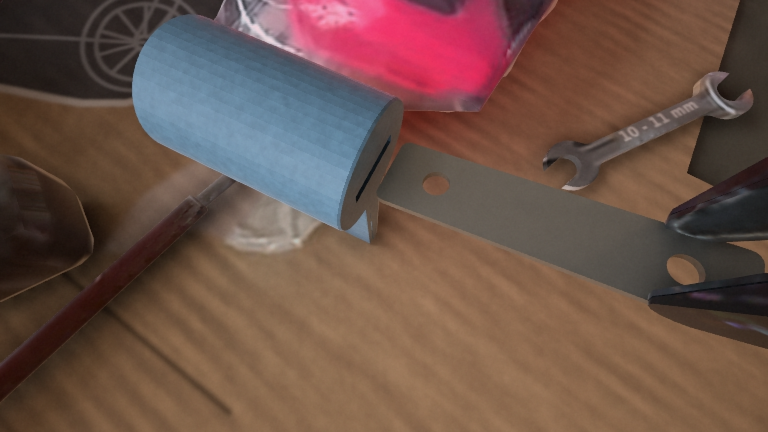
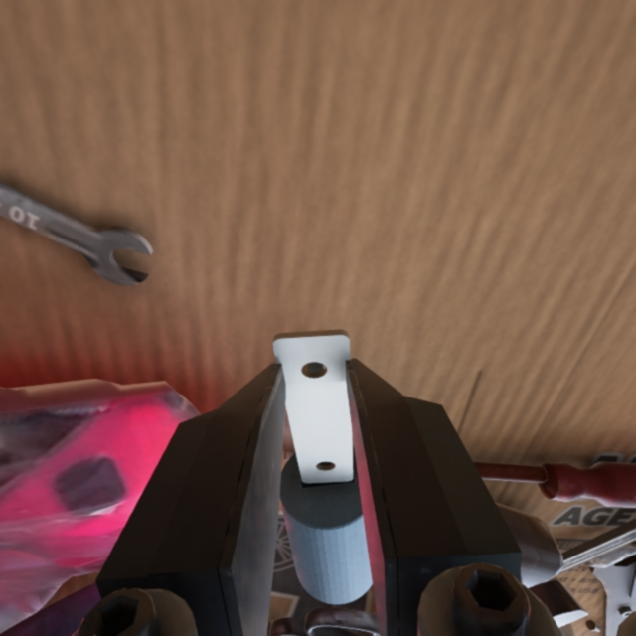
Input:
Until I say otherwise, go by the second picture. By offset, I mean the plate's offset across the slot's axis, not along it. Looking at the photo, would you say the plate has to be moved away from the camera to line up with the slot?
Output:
Yes
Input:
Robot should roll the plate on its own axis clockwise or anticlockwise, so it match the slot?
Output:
anticlockwise
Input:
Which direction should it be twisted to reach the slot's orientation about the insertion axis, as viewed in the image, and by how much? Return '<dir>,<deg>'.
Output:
counterclockwise,4
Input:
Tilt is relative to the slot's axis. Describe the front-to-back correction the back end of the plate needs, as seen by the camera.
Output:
Leaning away from the camera
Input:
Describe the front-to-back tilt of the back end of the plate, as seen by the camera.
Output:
Leaning toward the camera
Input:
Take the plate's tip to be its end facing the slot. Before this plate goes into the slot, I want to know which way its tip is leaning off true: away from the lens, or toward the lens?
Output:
Away from the lens
